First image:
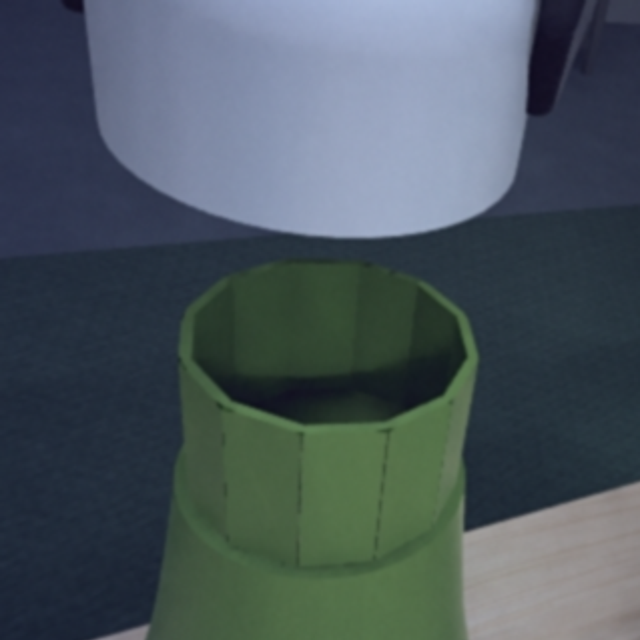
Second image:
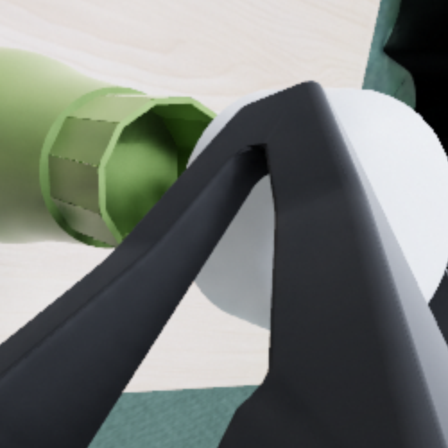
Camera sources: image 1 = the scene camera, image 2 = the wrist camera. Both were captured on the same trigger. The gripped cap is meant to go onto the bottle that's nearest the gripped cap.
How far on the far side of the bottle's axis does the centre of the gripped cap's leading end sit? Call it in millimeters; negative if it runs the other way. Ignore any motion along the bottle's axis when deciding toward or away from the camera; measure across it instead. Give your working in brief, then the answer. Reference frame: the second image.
The second image: leading end at [273, 205], bottle at [175, 180]
The first image: leading end at [323, 129], bottle at [335, 336]
Let g be the gap along the axis, d the offset away from the second image's camera, and s the offset downward in the second image
s ≈ 0.4 mm
In the second image it looks 18.9 mm out along the axis: 0.57 g + 0.82 d = 18.9
In the first image it looks 23.0 mm out along the axis: 0.79 g - 0.2 d + 0.59 s = 23.0
Solving: g = 29.5 mm, d = 2.6 mm
So: 2.6
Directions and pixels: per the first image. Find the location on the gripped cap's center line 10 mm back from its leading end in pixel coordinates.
[326, 43]
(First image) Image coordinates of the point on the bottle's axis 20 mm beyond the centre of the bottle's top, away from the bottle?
[342, 204]
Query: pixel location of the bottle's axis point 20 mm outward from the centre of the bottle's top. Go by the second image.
[231, 193]
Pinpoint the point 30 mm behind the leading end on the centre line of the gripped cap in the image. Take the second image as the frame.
[406, 232]
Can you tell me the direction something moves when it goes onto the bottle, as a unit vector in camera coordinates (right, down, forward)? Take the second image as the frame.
[-0.66, -0.12, 0.74]
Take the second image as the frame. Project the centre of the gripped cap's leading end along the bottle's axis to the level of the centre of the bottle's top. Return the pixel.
[183, 184]
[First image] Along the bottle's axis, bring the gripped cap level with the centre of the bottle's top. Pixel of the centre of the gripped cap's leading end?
[315, 337]
